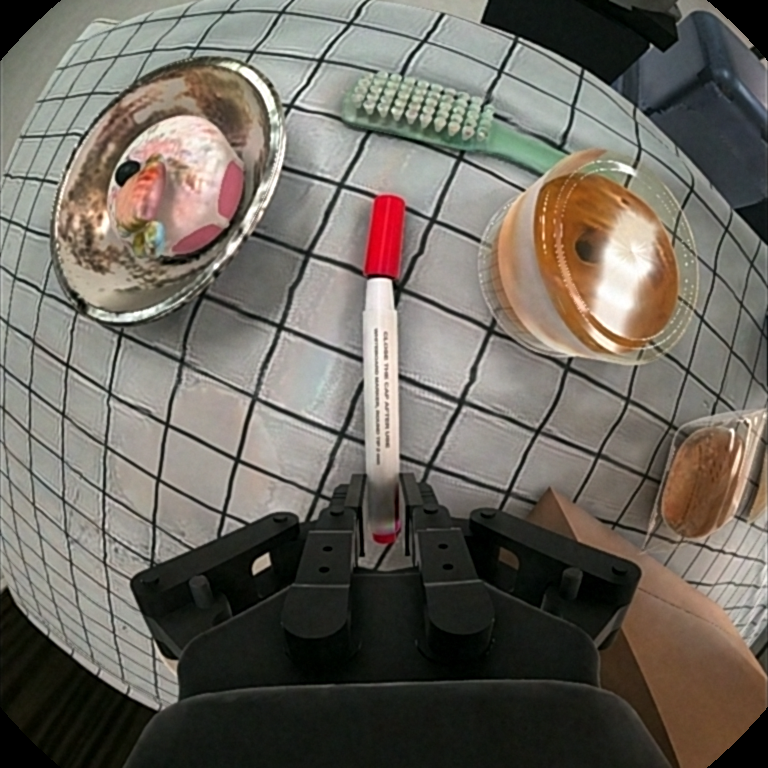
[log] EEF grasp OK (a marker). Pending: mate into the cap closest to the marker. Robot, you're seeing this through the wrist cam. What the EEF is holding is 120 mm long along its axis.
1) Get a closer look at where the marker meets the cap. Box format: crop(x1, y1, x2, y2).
crop(330, 240, 470, 380)
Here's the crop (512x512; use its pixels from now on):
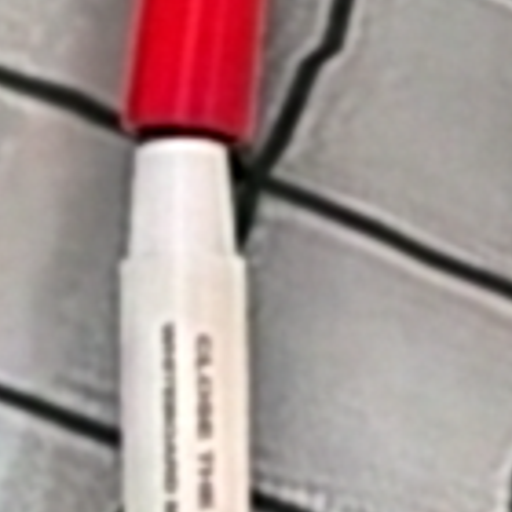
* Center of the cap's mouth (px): (186, 134)
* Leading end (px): (180, 149)
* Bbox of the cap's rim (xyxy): [131, 124, 240, 144]
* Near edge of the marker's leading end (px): (181, 137)
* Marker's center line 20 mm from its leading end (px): (183, 311)
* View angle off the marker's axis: 75.2°
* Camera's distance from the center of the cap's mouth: 15.7 cm
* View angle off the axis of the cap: 81.8°
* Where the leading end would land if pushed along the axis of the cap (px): (182, 132)
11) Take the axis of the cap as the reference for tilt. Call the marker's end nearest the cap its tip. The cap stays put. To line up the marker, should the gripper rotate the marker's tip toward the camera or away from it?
Rotate the tip 7.4° toward the camera.
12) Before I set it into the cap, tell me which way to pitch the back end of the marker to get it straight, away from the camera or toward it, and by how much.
Away from the camera by 7.4°
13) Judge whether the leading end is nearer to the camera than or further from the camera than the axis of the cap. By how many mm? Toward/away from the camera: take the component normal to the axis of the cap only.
Can't tell exactly from this view: somewhere between 7.0 mm nearer and 7.0 mm further. I'd look again from closer, or from another side.
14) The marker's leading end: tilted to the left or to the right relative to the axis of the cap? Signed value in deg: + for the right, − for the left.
-7.1
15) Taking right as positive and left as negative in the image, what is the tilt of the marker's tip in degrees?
-7.1°
